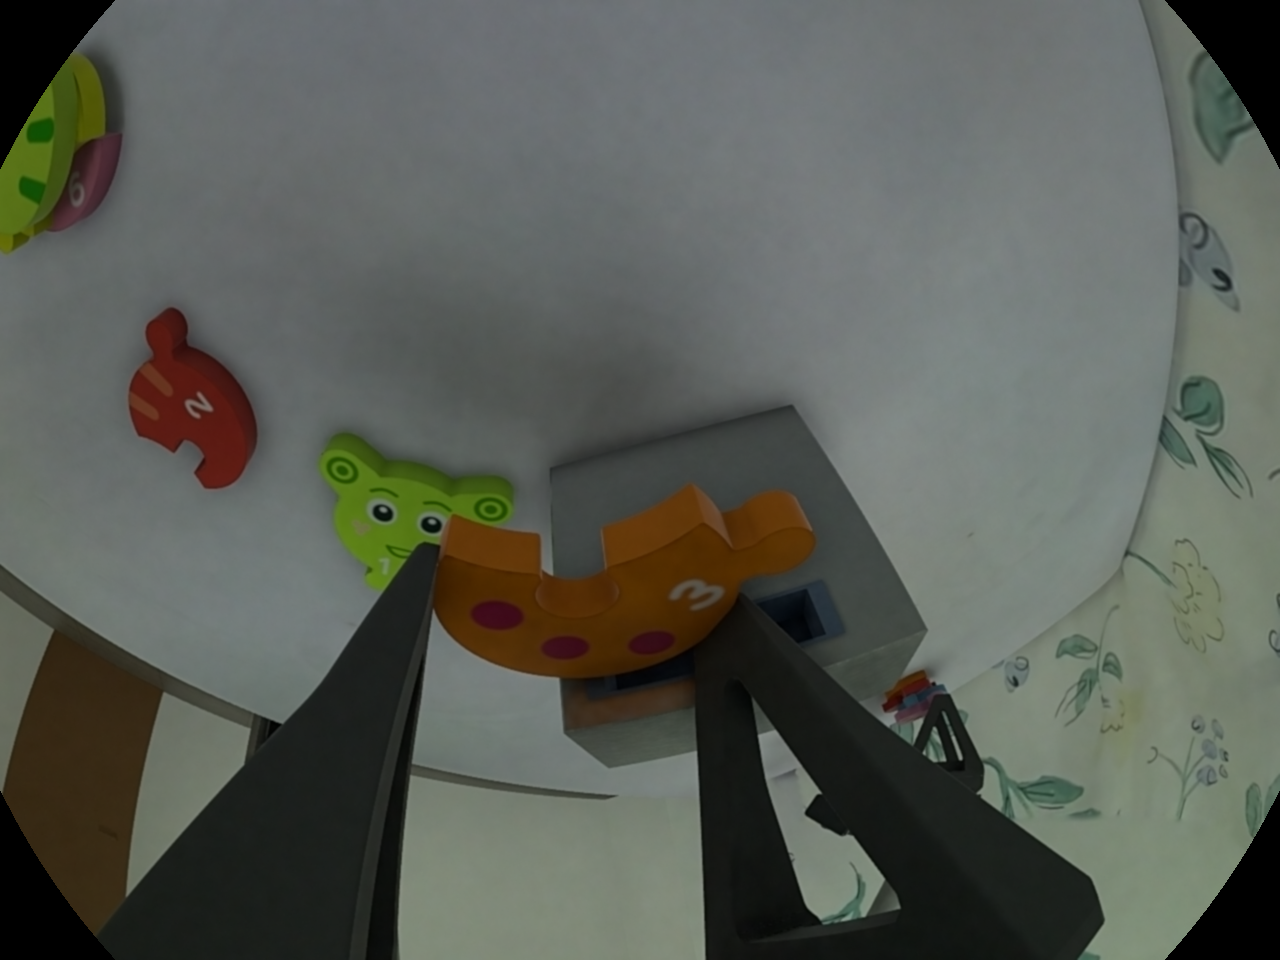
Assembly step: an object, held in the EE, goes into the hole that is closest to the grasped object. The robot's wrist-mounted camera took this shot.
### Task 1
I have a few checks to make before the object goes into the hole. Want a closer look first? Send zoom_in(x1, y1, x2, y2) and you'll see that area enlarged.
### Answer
zoom_in(260, 280, 940, 960)
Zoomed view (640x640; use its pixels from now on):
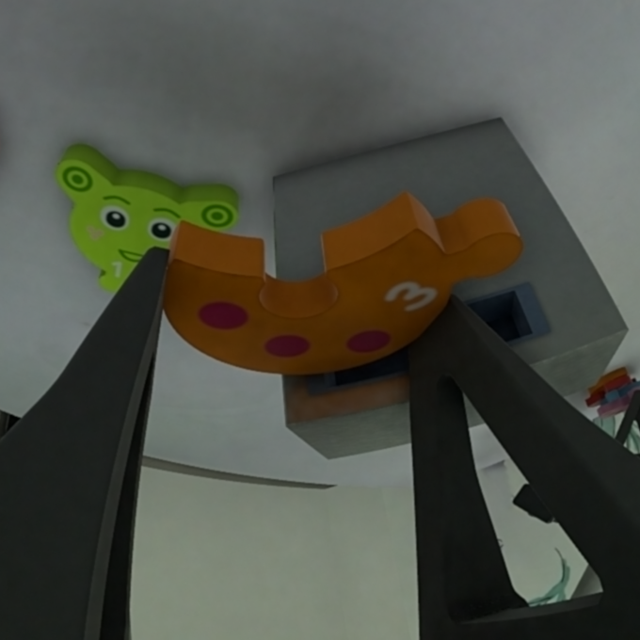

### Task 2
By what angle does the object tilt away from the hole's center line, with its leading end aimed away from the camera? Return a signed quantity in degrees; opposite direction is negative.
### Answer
-1

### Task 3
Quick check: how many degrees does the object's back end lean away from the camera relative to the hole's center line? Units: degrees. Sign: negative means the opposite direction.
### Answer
+1

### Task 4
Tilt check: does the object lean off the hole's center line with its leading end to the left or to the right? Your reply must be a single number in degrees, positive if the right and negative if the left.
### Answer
+1
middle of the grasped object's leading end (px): [343, 352]
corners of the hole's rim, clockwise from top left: [319, 341], [514, 290], [532, 333], [325, 388]
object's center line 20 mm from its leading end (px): [315, 305]
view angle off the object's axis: 30 degrees
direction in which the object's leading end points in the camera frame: [0.24, 0.70, 0.67]
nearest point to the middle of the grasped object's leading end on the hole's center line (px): [423, 335]
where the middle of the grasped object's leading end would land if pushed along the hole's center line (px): [346, 357]
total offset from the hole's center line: 17 mm
